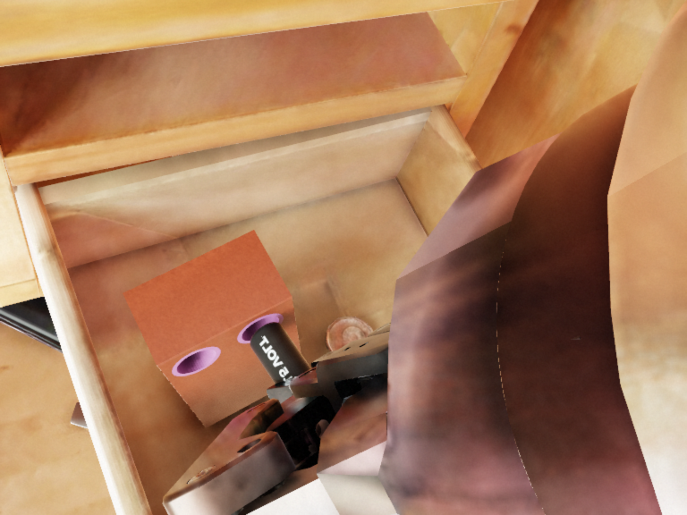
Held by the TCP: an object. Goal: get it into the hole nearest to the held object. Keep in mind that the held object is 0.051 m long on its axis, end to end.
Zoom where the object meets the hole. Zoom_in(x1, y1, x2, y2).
zoom_in(200, 300, 320, 420)
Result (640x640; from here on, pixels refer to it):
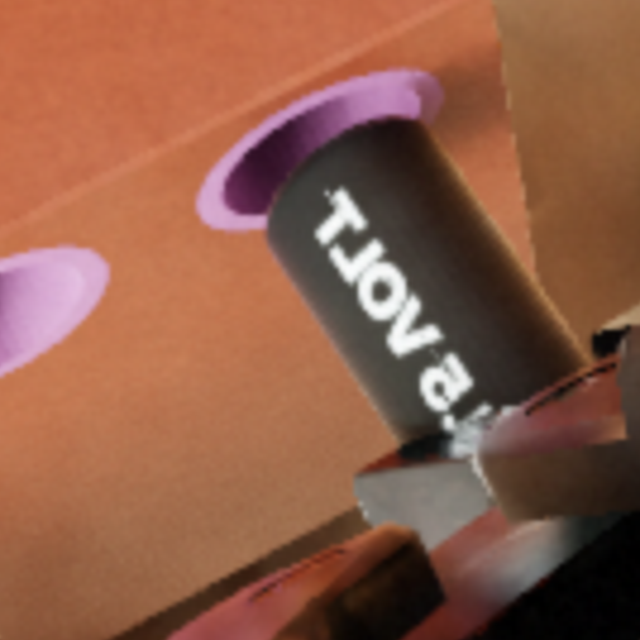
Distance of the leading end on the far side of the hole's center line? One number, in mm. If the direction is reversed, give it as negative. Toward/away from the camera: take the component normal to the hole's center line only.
0.1
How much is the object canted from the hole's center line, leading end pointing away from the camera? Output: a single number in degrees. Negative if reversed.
2
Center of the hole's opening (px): (321, 151)
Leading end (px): (339, 174)
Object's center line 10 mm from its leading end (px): (428, 298)
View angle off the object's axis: 69°
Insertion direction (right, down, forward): [-0.49, -0.79, 0.36]
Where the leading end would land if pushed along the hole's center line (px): (326, 149)
